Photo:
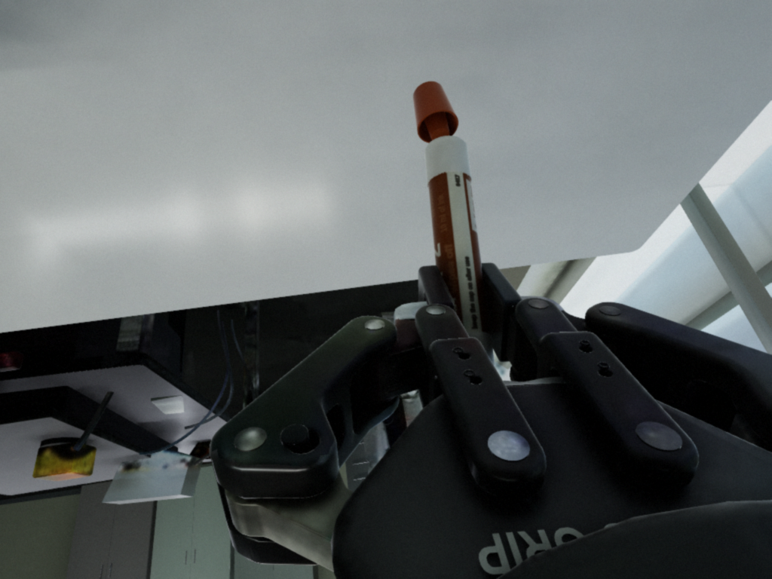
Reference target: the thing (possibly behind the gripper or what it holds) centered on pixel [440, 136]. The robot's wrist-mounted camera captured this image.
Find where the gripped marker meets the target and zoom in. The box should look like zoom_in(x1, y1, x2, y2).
zoom_in(350, 90, 520, 260)
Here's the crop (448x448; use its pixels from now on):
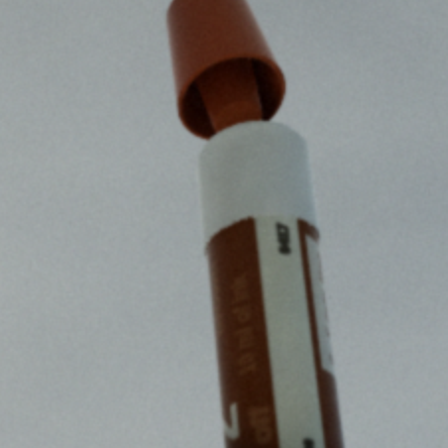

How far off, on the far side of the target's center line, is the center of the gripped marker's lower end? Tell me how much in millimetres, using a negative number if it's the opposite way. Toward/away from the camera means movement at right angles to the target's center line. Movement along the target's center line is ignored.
-8

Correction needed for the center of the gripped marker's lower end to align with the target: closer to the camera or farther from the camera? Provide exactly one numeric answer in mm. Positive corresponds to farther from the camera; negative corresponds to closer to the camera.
8

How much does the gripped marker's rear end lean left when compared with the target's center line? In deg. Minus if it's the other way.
8

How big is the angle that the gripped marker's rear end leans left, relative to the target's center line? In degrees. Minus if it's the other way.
8

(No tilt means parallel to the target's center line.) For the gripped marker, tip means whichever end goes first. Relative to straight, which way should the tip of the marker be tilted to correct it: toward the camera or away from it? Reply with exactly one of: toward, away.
away

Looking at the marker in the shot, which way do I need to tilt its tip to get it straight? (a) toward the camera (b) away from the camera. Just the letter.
b

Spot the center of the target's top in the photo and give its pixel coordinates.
[238, 122]

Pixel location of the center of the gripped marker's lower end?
[251, 154]

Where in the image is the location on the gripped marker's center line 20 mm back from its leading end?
[263, 265]

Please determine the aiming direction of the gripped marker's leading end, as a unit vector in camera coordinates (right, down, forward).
[-0.05, -0.94, 0.33]

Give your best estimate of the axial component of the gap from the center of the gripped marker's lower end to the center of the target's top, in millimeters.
16
